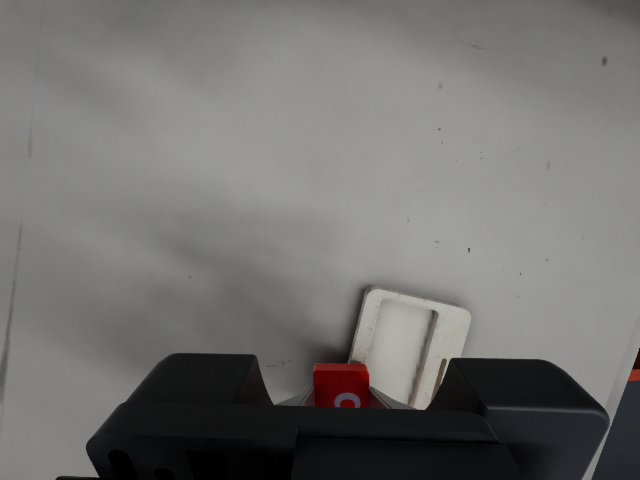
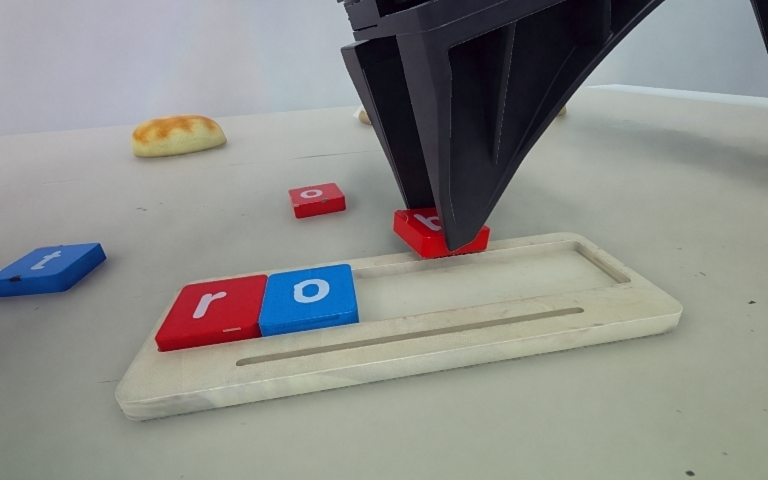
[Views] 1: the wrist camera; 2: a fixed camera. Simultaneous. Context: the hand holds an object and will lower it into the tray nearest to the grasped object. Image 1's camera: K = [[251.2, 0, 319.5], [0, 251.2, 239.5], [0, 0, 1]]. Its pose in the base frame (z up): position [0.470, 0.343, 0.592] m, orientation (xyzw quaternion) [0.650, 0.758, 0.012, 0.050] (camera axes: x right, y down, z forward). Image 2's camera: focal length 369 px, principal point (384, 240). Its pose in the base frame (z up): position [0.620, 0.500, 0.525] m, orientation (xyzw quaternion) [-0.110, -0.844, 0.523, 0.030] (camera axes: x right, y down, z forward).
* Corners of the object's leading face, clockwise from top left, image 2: (391, 229), (449, 222), (489, 249), (423, 259)
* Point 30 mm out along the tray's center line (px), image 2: (482, 202)
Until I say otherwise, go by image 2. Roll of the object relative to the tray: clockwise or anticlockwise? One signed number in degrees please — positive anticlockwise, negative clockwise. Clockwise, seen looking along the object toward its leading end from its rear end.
14.0
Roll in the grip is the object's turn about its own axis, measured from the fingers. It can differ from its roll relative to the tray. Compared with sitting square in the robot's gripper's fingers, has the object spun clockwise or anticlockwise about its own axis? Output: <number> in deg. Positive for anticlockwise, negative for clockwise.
0.9
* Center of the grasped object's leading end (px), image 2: (438, 239)
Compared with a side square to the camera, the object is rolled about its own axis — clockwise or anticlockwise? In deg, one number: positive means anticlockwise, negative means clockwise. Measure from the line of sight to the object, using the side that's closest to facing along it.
33.3
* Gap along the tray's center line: 3.4 mm
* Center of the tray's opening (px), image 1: (388, 386)
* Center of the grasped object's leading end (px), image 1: (341, 390)
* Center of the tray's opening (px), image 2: (477, 275)
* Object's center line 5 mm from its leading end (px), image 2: (439, 228)
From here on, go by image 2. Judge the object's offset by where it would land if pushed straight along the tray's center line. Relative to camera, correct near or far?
Near
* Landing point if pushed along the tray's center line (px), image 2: (438, 245)
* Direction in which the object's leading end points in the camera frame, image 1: [0.06, 0.04, 1.00]
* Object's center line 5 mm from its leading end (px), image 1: (341, 395)
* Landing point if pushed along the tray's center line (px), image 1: (341, 386)
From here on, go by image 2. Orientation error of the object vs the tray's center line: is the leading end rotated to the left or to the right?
Left
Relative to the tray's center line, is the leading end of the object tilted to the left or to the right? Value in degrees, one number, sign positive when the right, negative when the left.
-6.2
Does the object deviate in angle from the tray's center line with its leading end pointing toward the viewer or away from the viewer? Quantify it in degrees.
Toward, 3.8°
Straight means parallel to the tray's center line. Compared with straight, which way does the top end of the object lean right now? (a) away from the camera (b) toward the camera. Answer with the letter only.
a
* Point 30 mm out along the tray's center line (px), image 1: (402, 427)
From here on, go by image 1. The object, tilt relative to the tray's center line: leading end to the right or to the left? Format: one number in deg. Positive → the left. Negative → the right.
1.4
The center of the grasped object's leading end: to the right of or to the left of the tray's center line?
Left
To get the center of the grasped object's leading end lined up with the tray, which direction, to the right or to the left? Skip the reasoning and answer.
Right
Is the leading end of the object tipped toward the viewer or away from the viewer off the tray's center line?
Away
